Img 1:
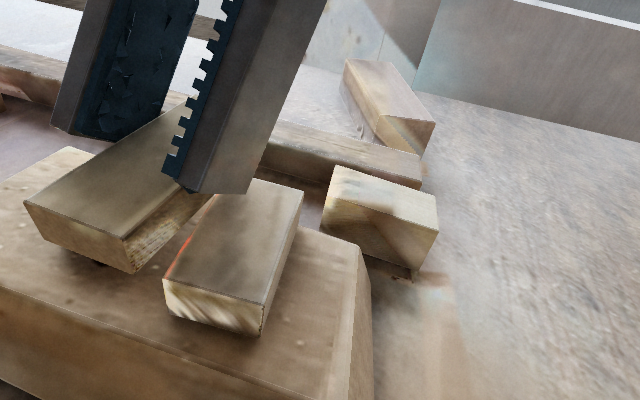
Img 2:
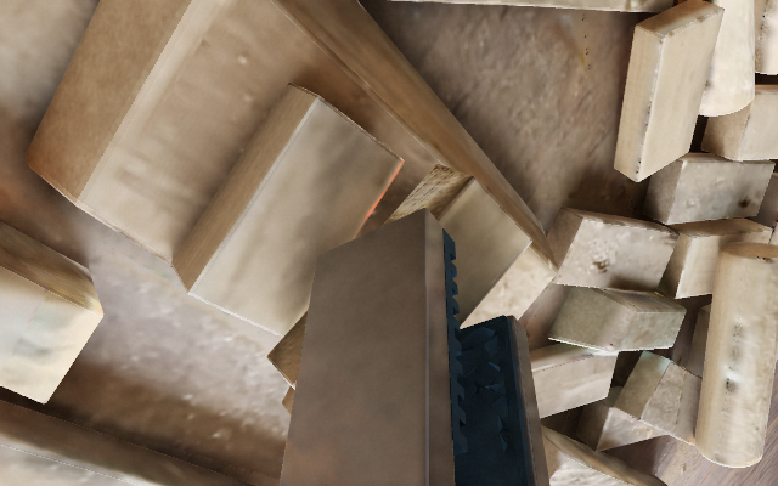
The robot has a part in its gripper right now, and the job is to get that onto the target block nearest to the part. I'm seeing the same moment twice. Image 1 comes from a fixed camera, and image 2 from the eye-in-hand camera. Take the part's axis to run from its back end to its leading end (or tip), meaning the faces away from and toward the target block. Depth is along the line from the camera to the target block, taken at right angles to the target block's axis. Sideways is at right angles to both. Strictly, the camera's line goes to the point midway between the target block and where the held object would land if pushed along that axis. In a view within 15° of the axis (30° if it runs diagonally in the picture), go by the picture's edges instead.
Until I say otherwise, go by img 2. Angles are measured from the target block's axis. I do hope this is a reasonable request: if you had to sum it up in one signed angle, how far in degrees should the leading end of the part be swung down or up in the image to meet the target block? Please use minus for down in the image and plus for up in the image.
+5°
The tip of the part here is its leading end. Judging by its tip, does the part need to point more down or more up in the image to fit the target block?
up
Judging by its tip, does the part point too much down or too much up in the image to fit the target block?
down
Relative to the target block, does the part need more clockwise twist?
No.
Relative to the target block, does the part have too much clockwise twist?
Yes.
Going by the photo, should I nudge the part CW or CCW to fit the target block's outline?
Nudge it 14° CCW.
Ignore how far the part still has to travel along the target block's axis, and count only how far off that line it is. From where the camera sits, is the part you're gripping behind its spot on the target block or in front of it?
Behind
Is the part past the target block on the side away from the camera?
Yes
